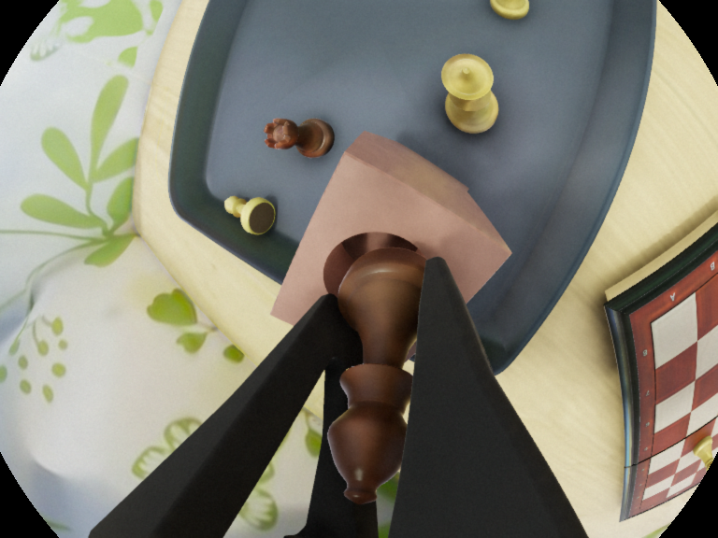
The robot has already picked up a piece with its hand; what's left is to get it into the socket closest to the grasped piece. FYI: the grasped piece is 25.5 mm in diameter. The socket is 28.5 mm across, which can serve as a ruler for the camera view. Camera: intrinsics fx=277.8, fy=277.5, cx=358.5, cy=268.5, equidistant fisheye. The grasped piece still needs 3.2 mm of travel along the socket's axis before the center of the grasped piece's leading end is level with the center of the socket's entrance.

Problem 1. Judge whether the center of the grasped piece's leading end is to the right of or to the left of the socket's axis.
Right
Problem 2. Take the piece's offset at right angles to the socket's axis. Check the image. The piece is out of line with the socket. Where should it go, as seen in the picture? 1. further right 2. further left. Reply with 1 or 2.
2
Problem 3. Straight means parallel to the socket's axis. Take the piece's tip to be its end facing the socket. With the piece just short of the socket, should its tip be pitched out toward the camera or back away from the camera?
Back away from the camera
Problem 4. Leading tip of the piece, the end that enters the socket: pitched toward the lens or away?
Toward the lens
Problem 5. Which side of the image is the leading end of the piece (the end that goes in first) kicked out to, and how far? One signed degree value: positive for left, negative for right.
-4°
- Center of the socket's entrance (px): (376, 281)
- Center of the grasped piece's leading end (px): (393, 287)
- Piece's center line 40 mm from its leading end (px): (369, 445)
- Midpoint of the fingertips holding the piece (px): (389, 293)
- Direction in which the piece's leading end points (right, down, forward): [0.18, -0.57, 0.80]
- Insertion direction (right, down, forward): [0.10, -0.55, 0.83]
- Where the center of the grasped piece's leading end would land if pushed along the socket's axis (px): (393, 279)
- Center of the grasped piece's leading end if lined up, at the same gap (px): (376, 288)
